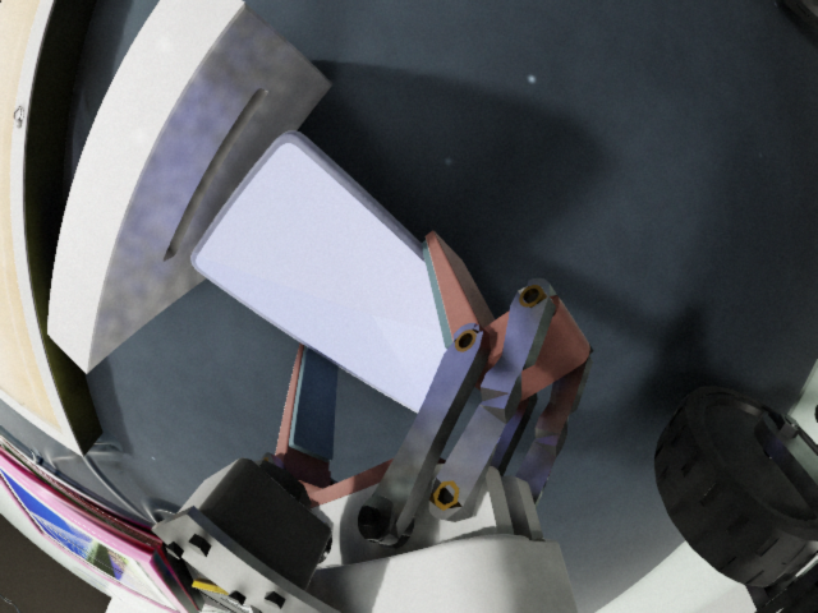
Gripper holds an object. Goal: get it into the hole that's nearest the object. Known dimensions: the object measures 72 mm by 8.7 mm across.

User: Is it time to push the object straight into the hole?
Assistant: Not yet. Swing the object's back end 15° to the near side, pivoting on its leading end. Turn it 7° clockwise, as seen from its back end. Move the object 11.5 mm to the near side. Then guide it straight in.
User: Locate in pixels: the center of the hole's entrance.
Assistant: [207, 179]
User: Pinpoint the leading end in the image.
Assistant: [230, 197]
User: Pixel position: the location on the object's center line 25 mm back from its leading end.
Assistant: [279, 236]
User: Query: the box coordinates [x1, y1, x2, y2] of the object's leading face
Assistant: [186, 127, 288, 260]
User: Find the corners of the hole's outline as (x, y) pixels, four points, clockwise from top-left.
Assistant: [258, 87], [269, 91], [175, 255], [161, 263]
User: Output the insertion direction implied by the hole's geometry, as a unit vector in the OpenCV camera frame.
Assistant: [-0.77, -0.58, -0.26]
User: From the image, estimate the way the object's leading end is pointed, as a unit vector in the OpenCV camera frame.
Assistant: [-0.66, -0.55, -0.51]
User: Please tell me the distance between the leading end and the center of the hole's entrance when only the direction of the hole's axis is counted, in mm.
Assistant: 7.6
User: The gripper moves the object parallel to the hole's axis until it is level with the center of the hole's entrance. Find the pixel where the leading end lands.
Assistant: [216, 186]
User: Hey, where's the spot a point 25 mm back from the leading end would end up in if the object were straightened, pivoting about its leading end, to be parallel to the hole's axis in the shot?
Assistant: [279, 235]
